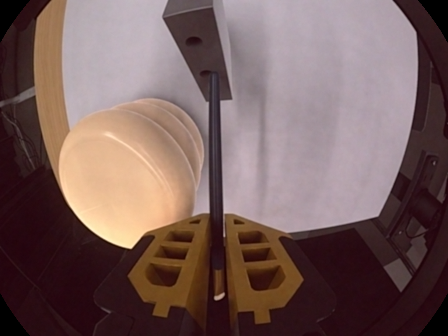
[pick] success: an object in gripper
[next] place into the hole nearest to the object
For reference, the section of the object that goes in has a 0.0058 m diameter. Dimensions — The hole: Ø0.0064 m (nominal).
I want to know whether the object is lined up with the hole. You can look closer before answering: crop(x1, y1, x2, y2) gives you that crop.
crop(170, 40, 290, 160)
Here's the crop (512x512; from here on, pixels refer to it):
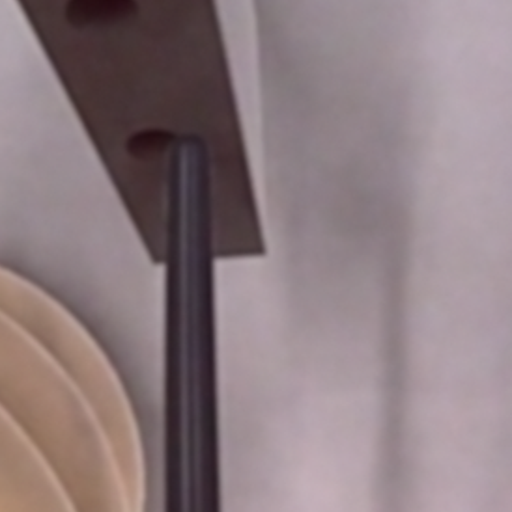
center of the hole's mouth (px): [154, 146]
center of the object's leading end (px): [188, 134]
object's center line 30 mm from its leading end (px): [191, 425]
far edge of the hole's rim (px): [155, 162]
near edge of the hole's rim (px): [154, 128]
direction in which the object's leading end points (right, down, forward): [0.00, -0.95, -0.32]
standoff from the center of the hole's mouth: 0.34 cm
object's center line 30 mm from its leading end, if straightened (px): [188, 417]
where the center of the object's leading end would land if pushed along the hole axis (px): [189, 109]

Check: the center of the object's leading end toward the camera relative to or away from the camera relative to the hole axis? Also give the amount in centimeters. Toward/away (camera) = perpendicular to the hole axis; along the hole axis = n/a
toward, 0.65 cm

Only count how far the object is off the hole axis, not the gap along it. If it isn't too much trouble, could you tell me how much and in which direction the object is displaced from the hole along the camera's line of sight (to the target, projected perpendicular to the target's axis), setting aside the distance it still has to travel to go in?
6.5 mm toward the camera

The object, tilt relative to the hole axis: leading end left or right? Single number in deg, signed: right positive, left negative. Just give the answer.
-1

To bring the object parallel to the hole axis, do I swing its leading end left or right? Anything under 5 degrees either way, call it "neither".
neither

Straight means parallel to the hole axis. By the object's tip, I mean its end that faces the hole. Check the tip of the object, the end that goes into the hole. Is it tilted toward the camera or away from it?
Toward the camera

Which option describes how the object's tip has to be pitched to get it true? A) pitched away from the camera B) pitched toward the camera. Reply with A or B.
A

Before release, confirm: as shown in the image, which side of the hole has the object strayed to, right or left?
Right

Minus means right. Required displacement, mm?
3.5 mm
